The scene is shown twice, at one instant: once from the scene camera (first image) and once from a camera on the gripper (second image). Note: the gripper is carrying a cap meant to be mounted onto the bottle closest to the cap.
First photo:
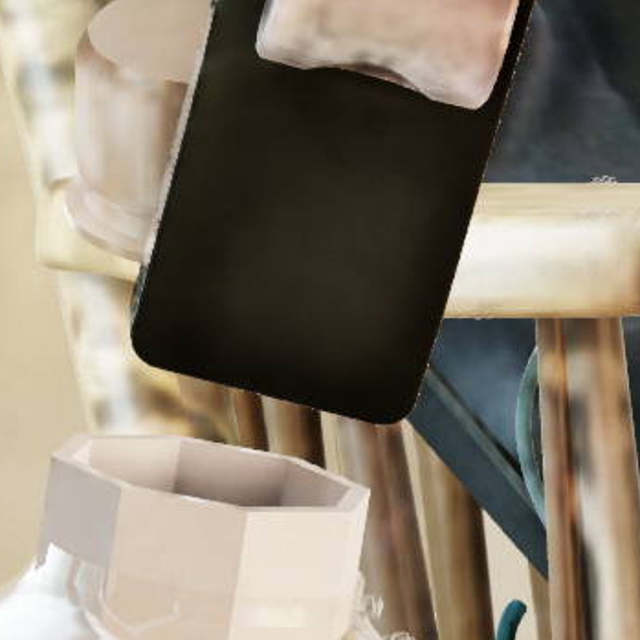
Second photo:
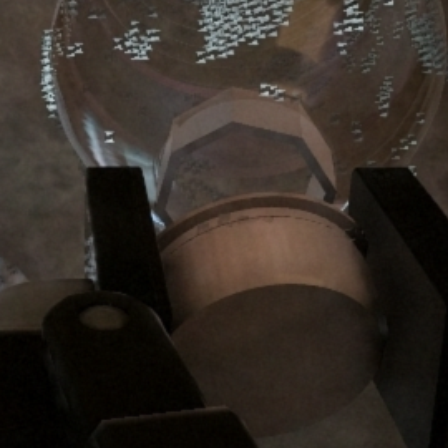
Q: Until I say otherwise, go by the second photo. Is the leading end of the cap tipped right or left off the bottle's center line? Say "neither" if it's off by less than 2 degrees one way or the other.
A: left
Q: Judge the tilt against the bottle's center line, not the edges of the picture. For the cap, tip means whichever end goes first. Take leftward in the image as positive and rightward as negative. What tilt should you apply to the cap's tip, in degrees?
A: -11°
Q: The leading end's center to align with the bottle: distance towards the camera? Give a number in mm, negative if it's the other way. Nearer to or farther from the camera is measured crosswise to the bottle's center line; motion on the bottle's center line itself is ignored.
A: -0.8
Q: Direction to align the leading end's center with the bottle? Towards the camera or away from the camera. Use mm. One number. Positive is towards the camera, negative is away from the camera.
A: -0.8
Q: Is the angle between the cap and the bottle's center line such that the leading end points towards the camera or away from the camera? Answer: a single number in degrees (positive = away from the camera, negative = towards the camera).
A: -12
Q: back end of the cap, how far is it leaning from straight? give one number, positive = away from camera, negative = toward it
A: +12°
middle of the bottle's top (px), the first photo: (211, 472)
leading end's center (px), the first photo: (264, 203)
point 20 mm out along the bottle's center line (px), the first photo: (250, 217)
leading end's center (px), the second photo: (248, 281)
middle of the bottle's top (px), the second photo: (243, 201)
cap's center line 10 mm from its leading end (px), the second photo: (266, 341)
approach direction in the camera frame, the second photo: [0.15, -0.45, 0.88]
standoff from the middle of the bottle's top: 21.3 mm
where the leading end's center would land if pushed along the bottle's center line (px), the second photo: (246, 196)
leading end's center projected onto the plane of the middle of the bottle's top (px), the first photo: (222, 474)
